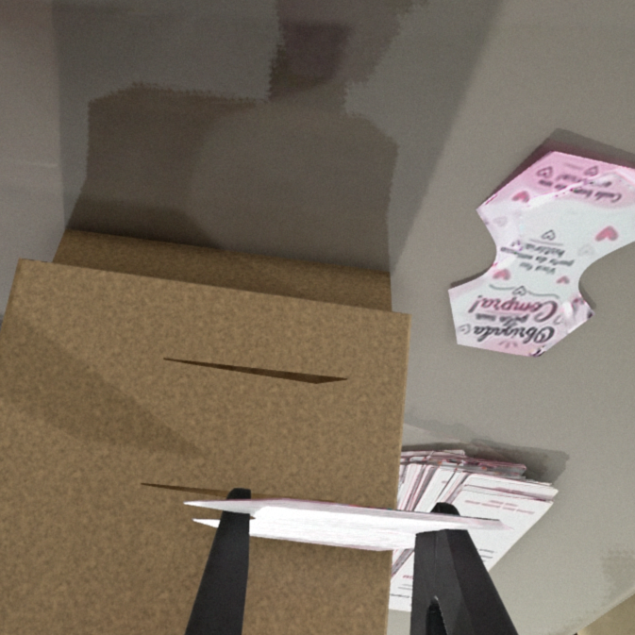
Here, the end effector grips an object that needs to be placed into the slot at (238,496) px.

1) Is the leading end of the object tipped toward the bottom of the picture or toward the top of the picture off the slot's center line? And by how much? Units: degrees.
down, 1 degree
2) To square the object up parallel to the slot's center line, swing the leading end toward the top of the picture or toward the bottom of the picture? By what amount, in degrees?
up, 1 degree
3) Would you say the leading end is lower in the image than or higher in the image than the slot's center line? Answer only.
lower
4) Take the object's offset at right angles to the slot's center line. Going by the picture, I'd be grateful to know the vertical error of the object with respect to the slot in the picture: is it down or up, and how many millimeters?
Down, 10.8 mm
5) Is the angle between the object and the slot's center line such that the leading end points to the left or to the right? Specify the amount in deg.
left, 1 degree
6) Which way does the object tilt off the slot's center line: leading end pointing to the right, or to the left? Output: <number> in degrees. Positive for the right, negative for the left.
-1
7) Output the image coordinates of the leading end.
(311, 542)
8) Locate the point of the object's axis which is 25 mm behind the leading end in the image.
(326, 535)
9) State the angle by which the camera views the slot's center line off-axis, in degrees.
4 degrees
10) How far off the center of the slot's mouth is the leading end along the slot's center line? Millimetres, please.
Hard to tell from nearly end-on: about 7 to 27 mm. A look from the side would help.
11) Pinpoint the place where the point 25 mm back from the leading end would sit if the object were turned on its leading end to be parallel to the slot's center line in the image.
(324, 539)
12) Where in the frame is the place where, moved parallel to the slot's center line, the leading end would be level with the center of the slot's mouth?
(305, 543)
